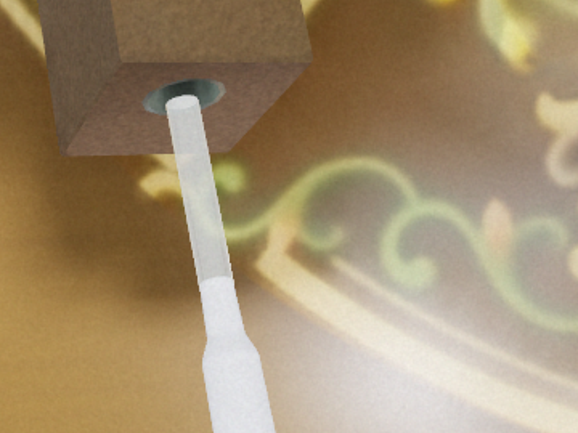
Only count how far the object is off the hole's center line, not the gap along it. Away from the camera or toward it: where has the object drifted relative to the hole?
Toward it

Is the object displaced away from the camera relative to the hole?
No

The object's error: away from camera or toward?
Toward the camera.
